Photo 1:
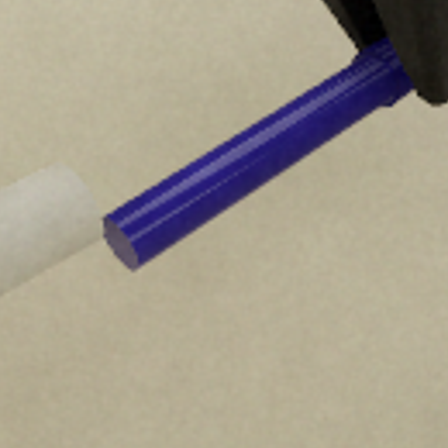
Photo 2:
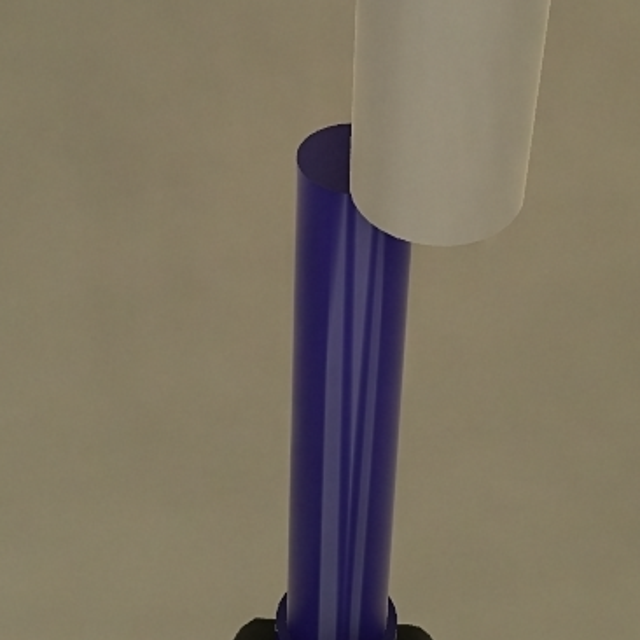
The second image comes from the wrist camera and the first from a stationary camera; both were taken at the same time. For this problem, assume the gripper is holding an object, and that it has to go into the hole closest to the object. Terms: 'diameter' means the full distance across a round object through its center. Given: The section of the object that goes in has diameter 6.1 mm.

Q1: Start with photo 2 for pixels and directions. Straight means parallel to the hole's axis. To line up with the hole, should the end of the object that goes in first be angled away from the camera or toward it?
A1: toward
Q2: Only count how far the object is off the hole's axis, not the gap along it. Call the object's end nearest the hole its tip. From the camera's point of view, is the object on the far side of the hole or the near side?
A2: The far side
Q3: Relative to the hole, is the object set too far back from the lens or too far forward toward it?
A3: Too far back from the lens, 4 mm.
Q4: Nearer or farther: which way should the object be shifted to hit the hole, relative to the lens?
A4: Nearer
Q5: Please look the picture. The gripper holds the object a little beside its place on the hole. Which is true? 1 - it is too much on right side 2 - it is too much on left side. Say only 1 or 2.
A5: 2
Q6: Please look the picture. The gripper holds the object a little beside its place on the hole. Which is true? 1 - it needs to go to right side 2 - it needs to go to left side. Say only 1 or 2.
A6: 1
